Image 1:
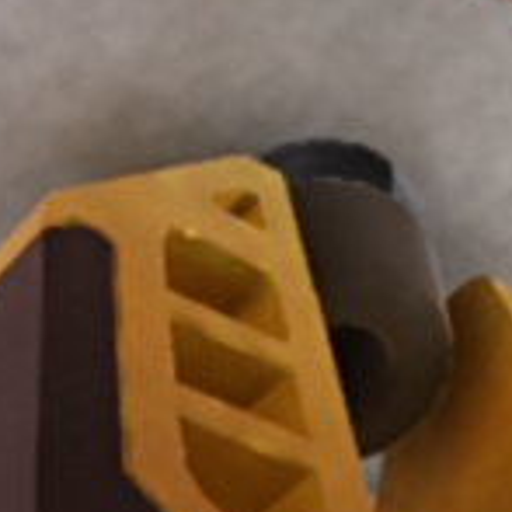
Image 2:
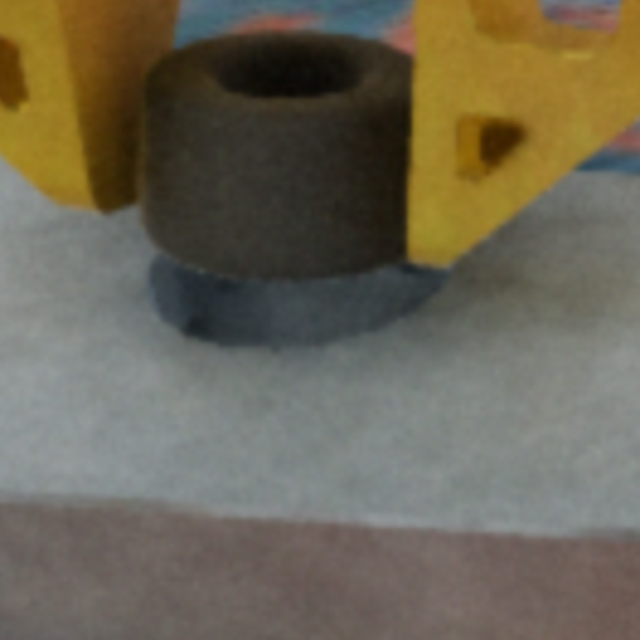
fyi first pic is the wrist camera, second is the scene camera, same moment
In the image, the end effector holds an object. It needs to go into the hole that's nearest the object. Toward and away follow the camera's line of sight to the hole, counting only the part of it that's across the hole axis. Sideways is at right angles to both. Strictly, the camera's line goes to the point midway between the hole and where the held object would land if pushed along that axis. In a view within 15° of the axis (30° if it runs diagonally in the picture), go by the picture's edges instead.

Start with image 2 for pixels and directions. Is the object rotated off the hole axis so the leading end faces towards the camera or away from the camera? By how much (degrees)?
Towards, 6 deg

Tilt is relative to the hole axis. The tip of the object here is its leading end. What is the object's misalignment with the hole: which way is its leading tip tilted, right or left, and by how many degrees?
Left, 6 degrees

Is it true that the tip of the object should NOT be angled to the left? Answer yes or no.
yes

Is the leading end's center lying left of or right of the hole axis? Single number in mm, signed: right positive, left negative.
0.3
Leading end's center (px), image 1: (308, 277)
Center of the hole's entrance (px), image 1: (300, 253)
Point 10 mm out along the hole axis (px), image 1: (330, 315)
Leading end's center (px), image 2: (300, 224)
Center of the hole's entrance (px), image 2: (304, 263)
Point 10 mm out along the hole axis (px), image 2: (284, 163)
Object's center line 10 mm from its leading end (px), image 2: (292, 115)
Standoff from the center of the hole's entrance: 3.8 mm
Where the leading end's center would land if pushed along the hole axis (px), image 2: (308, 262)
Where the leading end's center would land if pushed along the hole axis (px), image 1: (297, 254)
